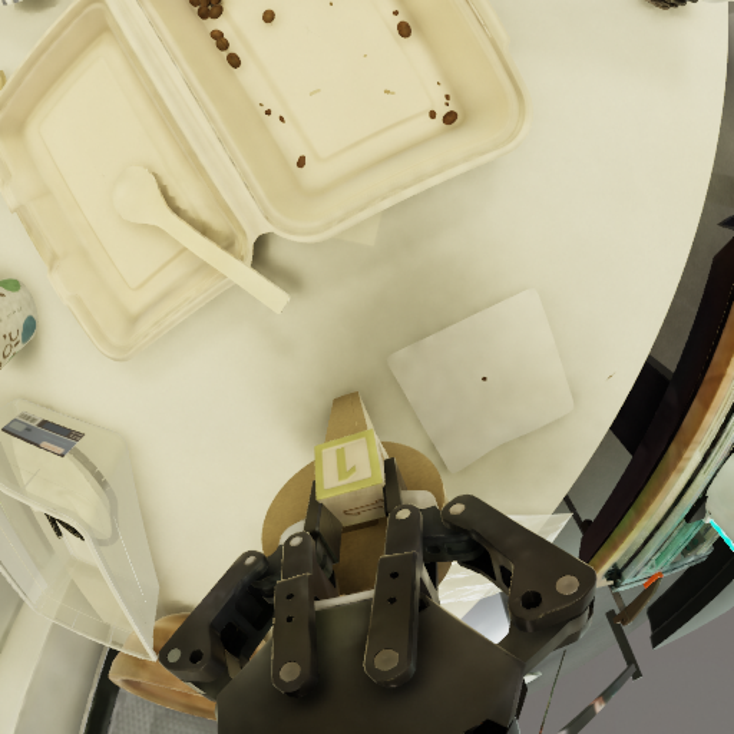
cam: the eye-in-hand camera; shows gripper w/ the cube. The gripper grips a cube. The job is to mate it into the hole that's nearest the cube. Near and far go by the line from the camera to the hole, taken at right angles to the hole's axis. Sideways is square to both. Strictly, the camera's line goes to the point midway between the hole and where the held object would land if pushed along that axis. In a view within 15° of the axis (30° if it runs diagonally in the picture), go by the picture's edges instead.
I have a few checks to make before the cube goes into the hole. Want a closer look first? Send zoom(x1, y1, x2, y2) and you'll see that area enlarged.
zoom(270, 410, 480, 620)
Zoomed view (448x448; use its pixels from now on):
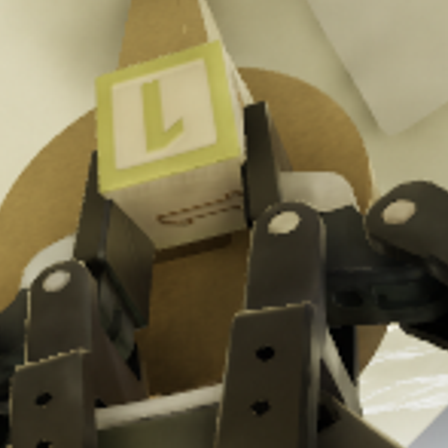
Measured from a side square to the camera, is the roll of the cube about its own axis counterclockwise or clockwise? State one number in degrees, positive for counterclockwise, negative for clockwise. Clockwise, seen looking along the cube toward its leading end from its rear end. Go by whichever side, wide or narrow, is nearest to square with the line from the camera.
-21
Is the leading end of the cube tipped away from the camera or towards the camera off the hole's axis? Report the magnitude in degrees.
11° away
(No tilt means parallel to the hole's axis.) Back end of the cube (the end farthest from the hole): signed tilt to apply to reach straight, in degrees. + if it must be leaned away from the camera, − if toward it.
11°
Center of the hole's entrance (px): [163, 207]
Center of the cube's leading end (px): [210, 180]
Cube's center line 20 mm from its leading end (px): [180, 136]
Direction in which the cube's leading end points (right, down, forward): [0.31, 0.72, 0.62]
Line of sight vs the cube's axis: 34°
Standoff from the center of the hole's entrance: 3.9 mm
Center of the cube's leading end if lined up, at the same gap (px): [157, 197]
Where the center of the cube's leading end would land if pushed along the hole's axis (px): [215, 190]
